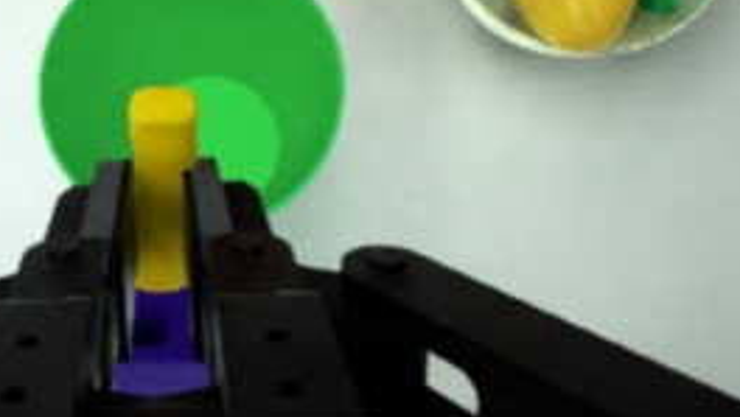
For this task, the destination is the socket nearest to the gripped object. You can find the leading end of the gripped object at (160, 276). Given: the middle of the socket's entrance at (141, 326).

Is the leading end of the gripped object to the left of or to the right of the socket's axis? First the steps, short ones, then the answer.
Leading end at (160, 276), socket at (141, 326)
Gap along the axis ≈ 23.5 mm
Pushed straight in, it lands at (158, 333)
Its miss has a component of 16.9 px to the right
Scale that way ≈ 4.2 px/mm
Offset = 16.9 / 4.2 = 4.0 mm
Final answer: right

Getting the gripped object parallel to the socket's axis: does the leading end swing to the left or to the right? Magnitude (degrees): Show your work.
Leading end at (160, 276)
50 mm back along its center line: (162, 108)
If it were straight, that would be at (164, 112)
The difference has a component of 2.1 px to the left
At about 5.64 px/mm, that's 2.1 / 5.64 = 0.4 mm
Its tail end leans asin(0.4 / 50) = 0° that way
Final answer: 0°
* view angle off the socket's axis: 31°
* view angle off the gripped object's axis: 36°
